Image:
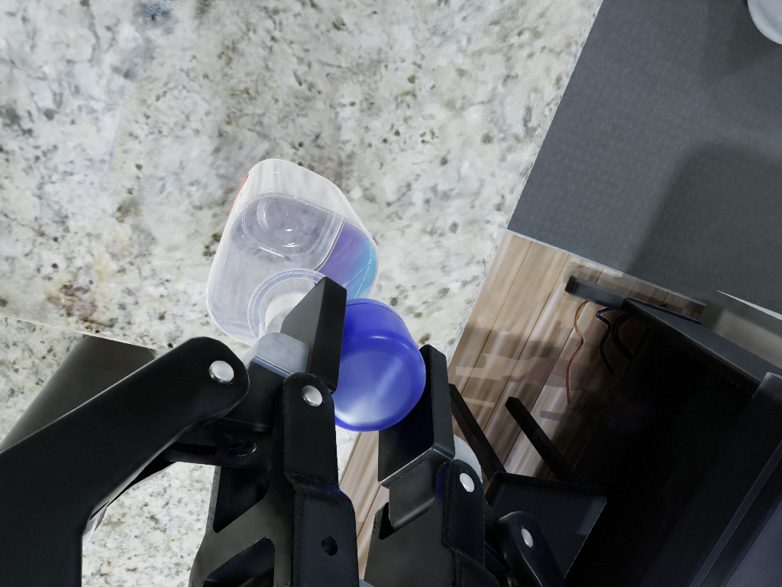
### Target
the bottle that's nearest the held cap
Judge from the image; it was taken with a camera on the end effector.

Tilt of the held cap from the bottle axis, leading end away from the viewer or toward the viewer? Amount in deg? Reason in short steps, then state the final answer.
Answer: Leading end at [357, 346]
20 mm back along its center line: [369, 380]
If it were straight, that would be at [369, 380]
The difference has a component of 0.1 px away from the viewer
At about 3.33 px/mm, that's 0.1 / 3.33 = 0.0 mm
Its rear end leans asin(0.0 / 20) = 0° that way
=> 0 degrees
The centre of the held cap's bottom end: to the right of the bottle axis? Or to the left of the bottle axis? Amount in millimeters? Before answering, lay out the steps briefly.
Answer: Leading end at [357, 346], bottle at [300, 339]
Gap along the axis ≈ 10.7 mm
Pushed straight on, it lands at [352, 331]
Its miss has a component of 52.6 px to the right
Scale that way ≈ 3.26 px/mm
Offset = 52.6 / 3.26 = 16.1 mm
=> right, 16.1 mm
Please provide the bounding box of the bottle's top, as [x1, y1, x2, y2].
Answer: [258, 300, 341, 375]
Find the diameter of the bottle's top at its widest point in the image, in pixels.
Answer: 83 px
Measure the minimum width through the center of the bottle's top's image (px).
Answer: 74 px
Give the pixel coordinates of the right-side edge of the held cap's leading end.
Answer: [408, 334]
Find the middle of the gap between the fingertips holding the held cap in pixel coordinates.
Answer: [367, 337]
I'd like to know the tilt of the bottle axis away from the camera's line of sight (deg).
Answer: 26 degrees
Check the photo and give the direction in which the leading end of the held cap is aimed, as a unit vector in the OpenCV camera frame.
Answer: [-0.21, -0.35, 0.91]
